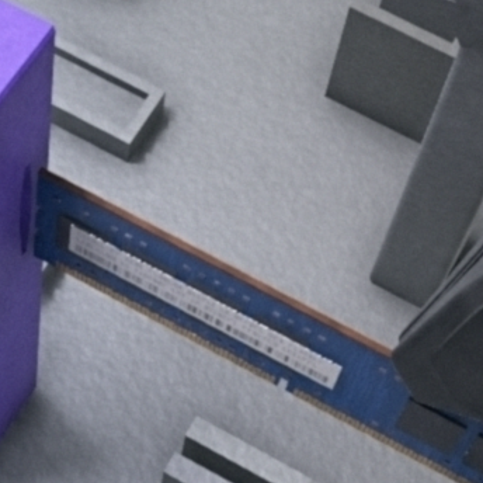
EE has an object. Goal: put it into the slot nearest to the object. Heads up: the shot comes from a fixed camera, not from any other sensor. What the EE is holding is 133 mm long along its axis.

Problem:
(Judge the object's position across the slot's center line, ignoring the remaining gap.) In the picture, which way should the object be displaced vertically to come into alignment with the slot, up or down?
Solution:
Down

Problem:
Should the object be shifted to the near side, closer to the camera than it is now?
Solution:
Yes

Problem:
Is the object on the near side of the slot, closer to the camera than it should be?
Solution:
No
